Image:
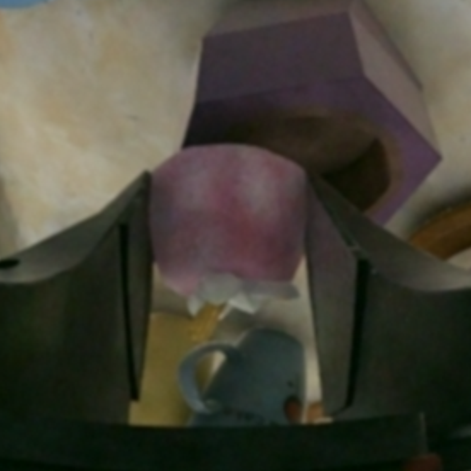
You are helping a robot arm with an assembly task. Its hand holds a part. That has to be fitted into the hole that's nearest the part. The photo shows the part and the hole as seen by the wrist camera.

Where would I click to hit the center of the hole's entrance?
[301, 181]

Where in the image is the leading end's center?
[228, 190]

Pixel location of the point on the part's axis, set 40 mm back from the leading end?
[226, 311]

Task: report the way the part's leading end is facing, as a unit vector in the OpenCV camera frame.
[-0.02, -0.80, 0.59]

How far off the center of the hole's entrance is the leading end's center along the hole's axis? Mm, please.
3.8 mm

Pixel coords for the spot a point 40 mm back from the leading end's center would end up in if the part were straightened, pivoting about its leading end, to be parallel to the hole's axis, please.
[225, 306]

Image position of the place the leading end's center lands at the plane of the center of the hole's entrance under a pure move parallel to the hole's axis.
[229, 181]

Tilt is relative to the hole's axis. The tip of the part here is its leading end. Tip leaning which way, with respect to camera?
Toward the camera.

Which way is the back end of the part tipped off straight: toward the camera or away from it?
The back end is tipped away from the camera.

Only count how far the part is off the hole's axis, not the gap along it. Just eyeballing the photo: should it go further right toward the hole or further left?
It should go further right.

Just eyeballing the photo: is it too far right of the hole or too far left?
It's too far left.

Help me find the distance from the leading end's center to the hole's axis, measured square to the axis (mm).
23.7 mm
